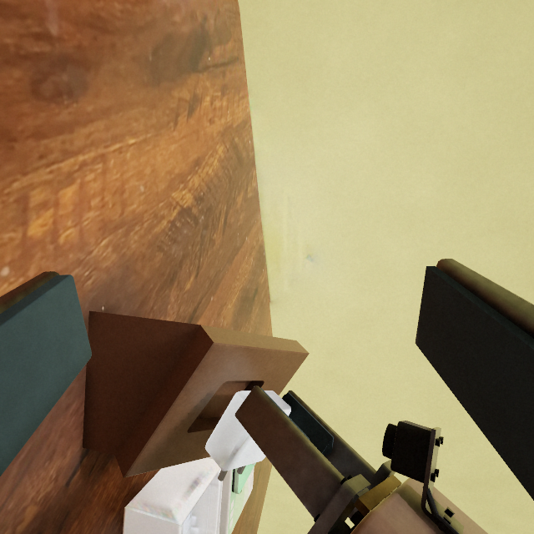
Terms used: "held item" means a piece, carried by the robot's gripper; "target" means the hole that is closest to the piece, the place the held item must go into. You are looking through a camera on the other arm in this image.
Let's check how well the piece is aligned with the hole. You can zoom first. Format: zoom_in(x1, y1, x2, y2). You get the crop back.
zoom_in(140, 320, 290, 470)
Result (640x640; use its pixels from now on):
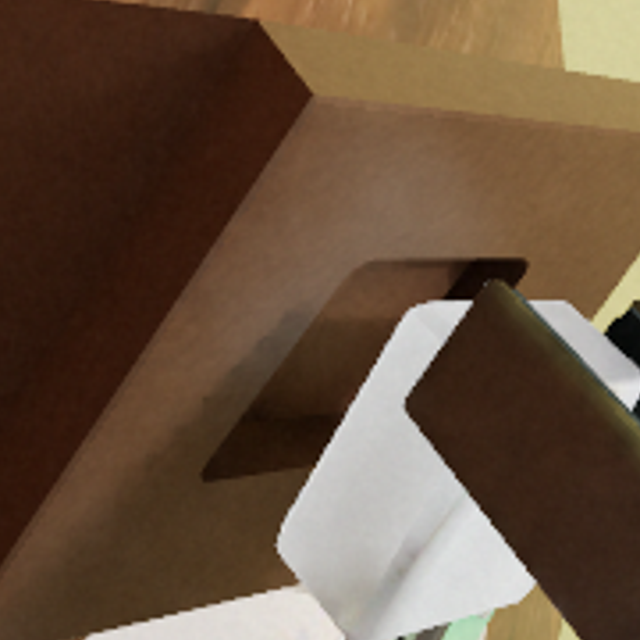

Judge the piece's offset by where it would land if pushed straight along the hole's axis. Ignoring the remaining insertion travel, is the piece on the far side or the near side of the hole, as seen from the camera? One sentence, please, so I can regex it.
It is on the near side.

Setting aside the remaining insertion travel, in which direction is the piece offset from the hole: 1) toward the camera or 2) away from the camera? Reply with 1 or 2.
1

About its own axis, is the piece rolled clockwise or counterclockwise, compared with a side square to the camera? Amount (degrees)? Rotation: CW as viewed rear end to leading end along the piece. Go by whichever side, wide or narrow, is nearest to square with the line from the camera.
counterclockwise, 27 deg

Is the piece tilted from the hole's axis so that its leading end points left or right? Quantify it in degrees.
left, 8 deg

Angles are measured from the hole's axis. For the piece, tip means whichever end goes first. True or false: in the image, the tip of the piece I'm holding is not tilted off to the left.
False

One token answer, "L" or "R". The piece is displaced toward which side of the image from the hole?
R

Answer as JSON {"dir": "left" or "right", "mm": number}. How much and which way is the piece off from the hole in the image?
{"dir": "right", "mm": 2.5}

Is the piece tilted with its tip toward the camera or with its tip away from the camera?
It's tilted 4° with its tip away from the camera.

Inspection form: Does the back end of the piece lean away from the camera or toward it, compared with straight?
The back end leans 4° toward the camera.
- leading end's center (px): (425, 411)
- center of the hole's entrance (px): (374, 364)
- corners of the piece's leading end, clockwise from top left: (398, 296), (563, 295), (449, 509), (266, 545)
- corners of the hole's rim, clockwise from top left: (346, 259), (534, 258), (397, 452), (193, 484)
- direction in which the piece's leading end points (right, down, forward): [-0.68, -0.38, 0.62]
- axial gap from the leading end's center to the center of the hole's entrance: 14.3 mm
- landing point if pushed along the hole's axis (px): (379, 344)
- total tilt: 9 deg
